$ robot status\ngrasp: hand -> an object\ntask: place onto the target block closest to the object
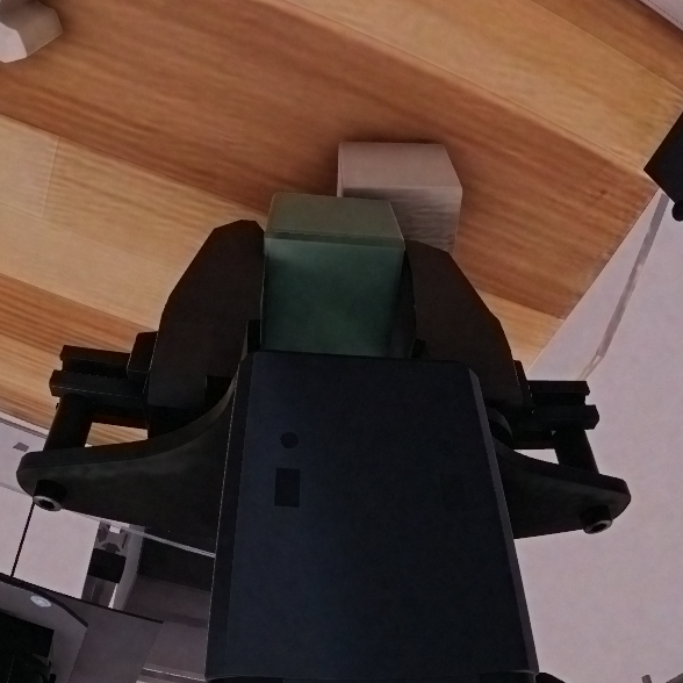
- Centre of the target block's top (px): [399, 238]
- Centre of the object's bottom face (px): [326, 251]
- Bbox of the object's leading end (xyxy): [266, 190, 390, 307]
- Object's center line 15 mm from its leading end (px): [328, 275]
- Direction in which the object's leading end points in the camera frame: [-0.07, -0.33, 0.94]
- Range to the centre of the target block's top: 16.0 cm
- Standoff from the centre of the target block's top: 3.1 mm
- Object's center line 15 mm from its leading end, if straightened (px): [327, 286]
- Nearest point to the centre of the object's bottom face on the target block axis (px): [400, 245]
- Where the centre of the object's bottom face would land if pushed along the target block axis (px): [326, 244]

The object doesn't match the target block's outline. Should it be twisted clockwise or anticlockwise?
anticlockwise

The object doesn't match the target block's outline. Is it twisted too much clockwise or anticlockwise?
clockwise

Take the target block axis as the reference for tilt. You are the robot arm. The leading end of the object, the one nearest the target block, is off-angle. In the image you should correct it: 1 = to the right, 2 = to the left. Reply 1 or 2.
1

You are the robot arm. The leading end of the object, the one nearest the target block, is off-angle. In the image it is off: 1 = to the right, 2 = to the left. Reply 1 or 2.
2

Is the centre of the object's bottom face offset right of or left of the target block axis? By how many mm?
18.6 mm left

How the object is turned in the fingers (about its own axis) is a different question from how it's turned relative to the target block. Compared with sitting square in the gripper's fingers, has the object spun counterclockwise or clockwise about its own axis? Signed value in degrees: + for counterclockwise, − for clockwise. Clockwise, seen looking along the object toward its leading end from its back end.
0.8

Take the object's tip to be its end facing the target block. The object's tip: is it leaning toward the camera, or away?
away
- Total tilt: 11.3°
